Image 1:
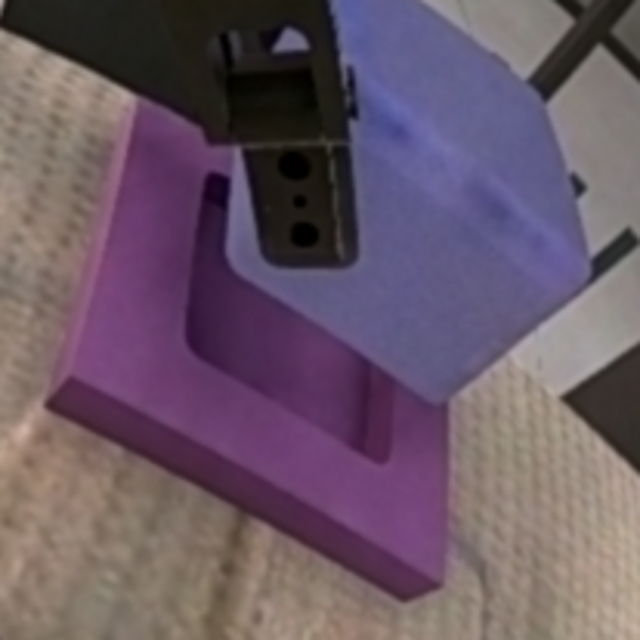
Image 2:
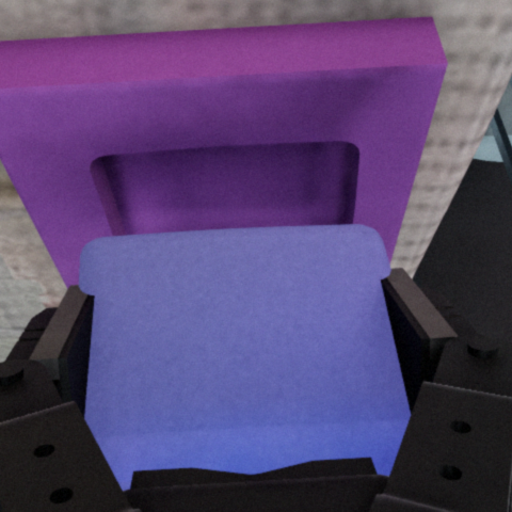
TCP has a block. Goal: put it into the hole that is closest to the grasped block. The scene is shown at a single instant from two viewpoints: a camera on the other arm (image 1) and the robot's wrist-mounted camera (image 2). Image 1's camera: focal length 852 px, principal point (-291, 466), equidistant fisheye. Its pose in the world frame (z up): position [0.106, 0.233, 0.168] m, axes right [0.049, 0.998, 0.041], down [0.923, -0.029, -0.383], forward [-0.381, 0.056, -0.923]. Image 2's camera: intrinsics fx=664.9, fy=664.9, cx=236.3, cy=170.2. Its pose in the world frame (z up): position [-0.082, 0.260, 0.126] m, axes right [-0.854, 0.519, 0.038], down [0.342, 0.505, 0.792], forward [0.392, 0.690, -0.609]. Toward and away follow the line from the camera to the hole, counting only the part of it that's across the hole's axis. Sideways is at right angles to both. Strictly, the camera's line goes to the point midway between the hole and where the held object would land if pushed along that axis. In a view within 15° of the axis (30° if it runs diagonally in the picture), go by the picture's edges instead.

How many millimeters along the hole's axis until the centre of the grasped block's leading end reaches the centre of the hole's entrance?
26 mm
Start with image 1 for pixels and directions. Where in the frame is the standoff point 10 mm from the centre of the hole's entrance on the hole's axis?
(321, 286)
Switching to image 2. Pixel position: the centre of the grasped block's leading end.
(234, 294)
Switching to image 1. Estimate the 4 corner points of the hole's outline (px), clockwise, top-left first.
(204, 160), (392, 276), (391, 474), (176, 346)
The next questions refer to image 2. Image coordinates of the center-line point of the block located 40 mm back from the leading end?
(243, 449)
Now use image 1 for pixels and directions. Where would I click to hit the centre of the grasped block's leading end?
(341, 242)
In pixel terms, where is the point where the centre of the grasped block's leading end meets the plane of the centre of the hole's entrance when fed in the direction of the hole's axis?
(287, 297)
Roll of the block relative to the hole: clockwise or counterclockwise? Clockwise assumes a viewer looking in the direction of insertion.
Clockwise
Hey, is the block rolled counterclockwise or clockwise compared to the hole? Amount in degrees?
Clockwise, 2°
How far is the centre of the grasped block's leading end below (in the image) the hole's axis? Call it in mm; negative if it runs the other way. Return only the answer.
-4
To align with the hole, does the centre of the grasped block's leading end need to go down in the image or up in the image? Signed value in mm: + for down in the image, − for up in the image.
+4
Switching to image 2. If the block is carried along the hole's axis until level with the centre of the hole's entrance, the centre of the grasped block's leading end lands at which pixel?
(231, 213)
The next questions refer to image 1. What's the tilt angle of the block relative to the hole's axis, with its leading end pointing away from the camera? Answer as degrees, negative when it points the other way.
-1
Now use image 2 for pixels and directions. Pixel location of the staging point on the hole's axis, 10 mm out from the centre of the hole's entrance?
(233, 252)
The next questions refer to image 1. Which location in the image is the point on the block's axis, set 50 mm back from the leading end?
(459, 112)
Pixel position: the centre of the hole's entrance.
(301, 306)
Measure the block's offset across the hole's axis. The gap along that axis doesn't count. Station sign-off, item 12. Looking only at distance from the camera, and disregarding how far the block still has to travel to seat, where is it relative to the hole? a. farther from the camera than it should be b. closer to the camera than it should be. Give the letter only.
b
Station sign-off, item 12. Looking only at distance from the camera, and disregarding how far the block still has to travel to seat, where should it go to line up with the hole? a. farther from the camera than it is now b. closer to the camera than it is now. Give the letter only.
a
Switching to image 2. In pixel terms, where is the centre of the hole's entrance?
(232, 223)
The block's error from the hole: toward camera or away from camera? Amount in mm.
Toward camera, 5 mm.
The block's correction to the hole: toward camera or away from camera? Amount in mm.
Away from camera, 5 mm.
